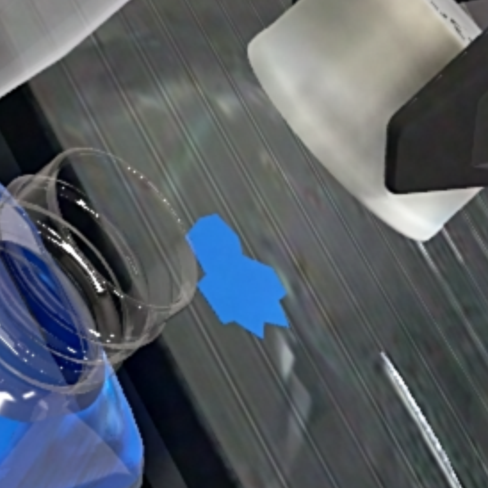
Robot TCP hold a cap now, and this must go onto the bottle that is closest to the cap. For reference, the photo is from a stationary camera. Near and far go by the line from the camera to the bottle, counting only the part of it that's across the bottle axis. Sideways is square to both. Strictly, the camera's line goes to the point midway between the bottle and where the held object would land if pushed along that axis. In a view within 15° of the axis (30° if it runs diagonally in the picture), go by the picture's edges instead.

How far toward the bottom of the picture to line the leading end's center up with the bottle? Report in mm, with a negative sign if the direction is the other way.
-10.6
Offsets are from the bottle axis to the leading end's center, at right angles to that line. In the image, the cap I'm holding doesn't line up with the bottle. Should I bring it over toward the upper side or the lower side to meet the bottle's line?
upper
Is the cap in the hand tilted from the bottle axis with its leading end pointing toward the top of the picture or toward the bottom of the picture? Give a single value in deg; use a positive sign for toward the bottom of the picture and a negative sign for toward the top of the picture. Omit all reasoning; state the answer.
4
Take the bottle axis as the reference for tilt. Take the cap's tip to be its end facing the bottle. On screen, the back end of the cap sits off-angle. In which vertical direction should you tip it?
Down
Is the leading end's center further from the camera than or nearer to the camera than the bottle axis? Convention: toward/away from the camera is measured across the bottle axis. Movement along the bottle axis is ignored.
nearer
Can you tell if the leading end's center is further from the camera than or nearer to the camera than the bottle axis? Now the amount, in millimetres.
nearer, 7.4 mm
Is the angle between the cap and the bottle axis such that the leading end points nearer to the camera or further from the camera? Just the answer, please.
nearer
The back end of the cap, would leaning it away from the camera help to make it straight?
No
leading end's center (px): [339, 141]
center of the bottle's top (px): [127, 227]
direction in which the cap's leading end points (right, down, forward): [-0.71, 0.64, 0.30]
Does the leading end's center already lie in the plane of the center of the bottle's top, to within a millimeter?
no
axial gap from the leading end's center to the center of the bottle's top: 44.8 mm
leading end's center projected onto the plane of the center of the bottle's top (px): [147, 291]
